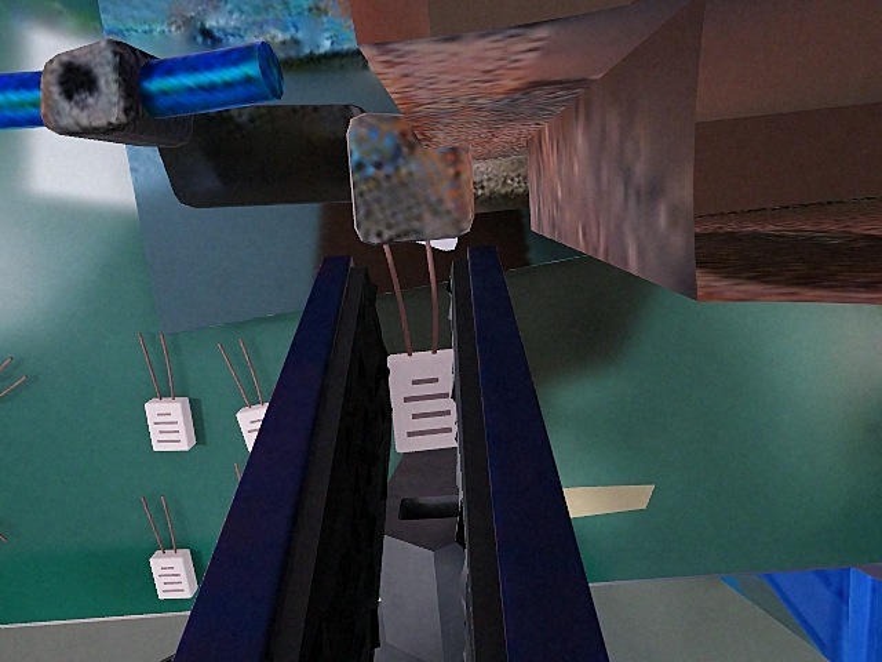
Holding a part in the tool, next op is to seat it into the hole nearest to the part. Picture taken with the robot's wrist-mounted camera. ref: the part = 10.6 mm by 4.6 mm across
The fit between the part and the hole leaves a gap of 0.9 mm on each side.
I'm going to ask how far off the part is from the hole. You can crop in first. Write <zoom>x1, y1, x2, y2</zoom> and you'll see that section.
<zoom>120, 120, 610, 610</zoom>
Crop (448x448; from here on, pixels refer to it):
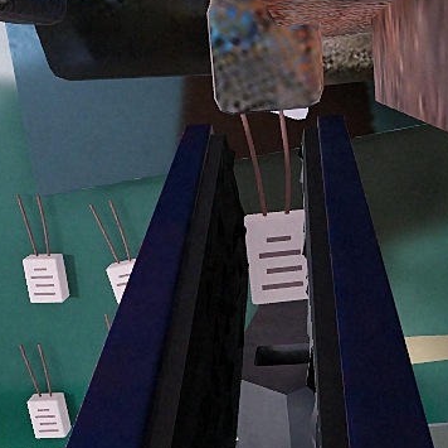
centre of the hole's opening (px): [288, 354]
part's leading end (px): [283, 296]
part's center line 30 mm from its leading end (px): [268, 120]
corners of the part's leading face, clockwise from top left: [252, 293], [311, 287], [315, 299], [252, 306]
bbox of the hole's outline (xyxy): [253, 342, 323, 366]
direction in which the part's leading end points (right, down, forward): [0.07, 0.96, 0.26]
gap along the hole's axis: 13 mm
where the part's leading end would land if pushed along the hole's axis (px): [289, 360]
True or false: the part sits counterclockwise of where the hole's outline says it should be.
True.
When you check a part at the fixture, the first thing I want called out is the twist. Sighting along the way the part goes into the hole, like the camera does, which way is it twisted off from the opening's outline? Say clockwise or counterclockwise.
counterclockwise
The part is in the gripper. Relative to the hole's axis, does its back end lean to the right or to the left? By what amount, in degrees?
0 degrees
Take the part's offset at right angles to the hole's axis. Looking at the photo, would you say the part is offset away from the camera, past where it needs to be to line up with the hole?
No
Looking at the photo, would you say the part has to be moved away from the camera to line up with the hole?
Yes
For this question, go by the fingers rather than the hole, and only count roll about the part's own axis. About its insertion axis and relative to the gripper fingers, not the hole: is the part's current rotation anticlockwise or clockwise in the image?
anticlockwise
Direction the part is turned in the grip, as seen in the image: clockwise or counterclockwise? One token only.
counterclockwise
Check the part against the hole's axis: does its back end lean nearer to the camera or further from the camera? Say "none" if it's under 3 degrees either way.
none
